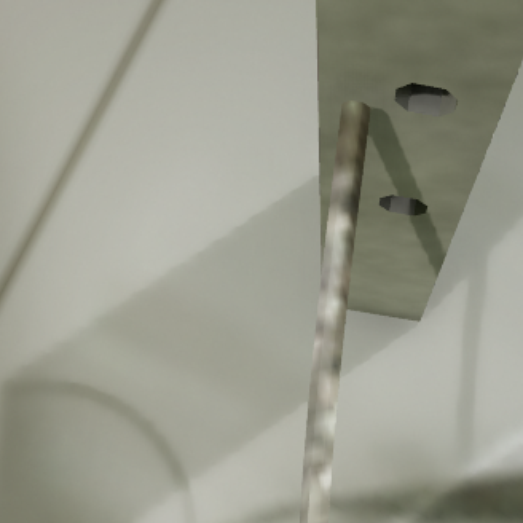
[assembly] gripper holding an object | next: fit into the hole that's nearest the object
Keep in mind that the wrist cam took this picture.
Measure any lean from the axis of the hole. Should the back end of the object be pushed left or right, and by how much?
Left, 6°
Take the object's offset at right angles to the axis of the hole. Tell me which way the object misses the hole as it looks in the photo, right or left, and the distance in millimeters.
Left, 8.3 millimeters
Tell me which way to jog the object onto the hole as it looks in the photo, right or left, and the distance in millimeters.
Right, 8.3 millimeters
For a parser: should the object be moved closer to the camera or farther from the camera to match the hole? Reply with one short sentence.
It should be moved farther from the camera.
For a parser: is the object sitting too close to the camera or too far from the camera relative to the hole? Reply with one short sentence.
It is too close to the camera.
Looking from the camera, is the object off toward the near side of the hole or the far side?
Near side
